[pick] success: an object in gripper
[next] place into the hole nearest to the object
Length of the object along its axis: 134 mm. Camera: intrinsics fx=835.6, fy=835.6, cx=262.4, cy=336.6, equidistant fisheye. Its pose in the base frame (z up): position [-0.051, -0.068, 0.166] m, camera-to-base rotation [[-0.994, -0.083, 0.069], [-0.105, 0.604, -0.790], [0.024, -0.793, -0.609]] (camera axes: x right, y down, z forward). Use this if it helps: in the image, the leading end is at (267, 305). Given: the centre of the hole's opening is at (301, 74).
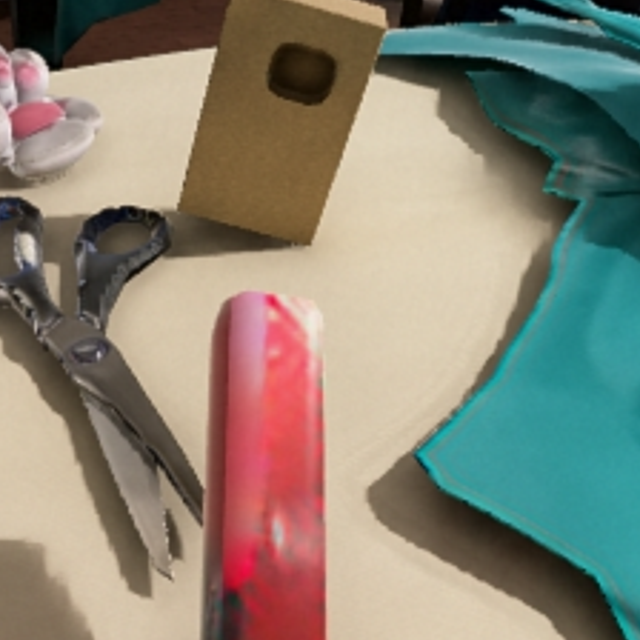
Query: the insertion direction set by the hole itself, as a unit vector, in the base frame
[0.02, -1.00, 0.00]

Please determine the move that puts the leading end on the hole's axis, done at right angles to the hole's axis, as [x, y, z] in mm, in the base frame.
[-0.4, 0.0, 3.2]

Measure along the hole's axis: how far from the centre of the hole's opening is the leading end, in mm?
Can't tell exactly at this size: probably 124 to 155 mm. A closer look would settle it.
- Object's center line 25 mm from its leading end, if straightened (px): (256, 383)
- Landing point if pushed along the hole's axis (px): (299, 83)

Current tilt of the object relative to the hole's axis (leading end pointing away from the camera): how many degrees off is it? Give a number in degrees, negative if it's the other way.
-27

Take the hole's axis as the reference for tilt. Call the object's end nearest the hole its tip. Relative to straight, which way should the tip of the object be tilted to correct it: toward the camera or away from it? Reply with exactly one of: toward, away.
away

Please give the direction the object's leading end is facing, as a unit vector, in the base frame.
[0.09, -0.88, 0.46]
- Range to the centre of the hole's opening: 29.1 cm
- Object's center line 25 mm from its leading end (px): (266, 419)

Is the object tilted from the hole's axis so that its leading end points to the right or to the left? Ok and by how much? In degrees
7° left

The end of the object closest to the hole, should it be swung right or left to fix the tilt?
It should be swung right.
